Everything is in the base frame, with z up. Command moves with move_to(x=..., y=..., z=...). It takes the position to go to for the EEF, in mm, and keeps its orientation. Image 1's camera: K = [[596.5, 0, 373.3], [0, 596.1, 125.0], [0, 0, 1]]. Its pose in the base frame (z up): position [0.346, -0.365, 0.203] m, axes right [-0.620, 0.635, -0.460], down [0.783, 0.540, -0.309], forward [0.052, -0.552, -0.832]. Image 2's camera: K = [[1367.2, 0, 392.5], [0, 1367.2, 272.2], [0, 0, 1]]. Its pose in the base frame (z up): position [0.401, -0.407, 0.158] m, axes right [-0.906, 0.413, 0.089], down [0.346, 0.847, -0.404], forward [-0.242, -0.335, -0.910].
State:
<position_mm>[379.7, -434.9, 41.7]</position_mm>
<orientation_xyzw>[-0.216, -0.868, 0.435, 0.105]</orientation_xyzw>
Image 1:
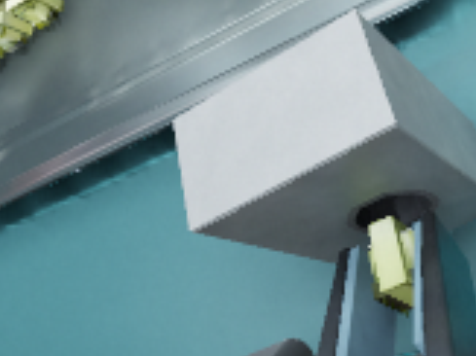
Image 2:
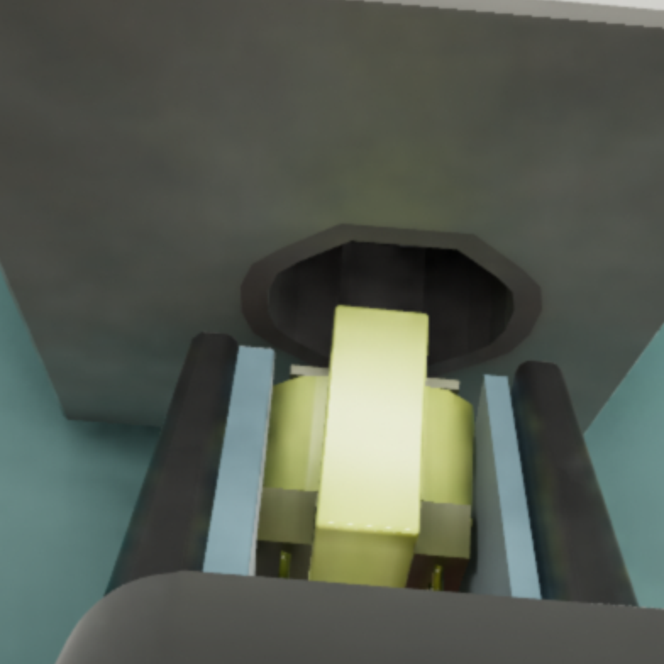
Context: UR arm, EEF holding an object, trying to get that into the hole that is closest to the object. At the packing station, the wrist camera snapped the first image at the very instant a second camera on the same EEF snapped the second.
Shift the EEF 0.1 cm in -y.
move_to(x=379.7, y=-435.9, z=41.7)
